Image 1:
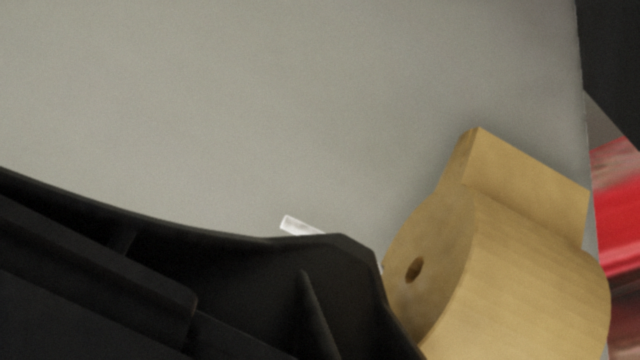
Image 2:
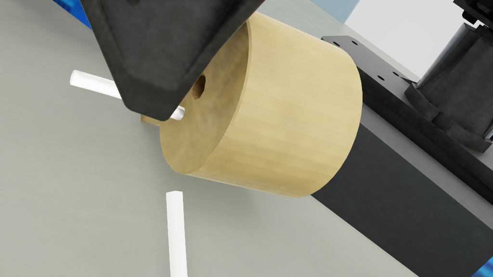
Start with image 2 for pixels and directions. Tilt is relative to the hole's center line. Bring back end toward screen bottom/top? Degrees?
Toward screen bottom, 3°

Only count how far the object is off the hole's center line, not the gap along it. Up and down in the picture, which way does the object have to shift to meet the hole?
Up

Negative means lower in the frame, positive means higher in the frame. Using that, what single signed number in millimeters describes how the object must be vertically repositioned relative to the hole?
+9.3 mm

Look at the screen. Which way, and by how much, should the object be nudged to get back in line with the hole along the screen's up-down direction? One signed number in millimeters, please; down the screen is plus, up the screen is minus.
-9.3 mm

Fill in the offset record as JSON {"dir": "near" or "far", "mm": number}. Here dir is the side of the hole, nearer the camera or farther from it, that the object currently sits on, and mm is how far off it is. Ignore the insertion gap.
{"dir": "near", "mm": 5.3}
